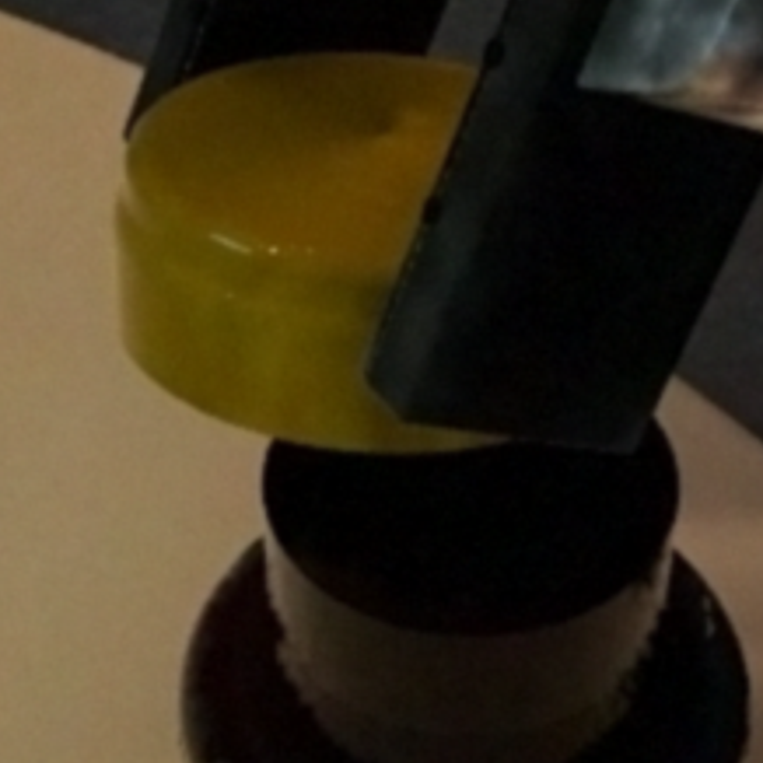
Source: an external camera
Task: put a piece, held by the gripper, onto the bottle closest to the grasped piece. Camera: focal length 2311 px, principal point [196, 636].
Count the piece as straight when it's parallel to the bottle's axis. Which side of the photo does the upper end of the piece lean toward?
The right.
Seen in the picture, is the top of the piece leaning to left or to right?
right
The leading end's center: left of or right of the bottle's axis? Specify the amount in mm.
left, 8.2 mm
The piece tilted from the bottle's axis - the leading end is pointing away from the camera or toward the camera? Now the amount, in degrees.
toward, 13°
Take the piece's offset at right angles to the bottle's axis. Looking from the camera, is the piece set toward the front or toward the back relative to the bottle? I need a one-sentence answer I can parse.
It is set toward the back.
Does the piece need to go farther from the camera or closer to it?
Closer to the camera, by 9.8 mm.
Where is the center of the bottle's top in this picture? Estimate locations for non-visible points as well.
[469, 476]
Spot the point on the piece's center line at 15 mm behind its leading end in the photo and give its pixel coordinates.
[382, 142]
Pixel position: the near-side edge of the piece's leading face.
[366, 452]
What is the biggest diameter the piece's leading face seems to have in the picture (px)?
506 px
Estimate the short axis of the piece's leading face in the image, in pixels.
245 px
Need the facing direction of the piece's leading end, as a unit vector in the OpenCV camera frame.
[-0.04, 0.80, 0.60]
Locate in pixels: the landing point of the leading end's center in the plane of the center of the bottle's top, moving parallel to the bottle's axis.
[367, 391]
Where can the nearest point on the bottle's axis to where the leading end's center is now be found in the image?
[471, 403]
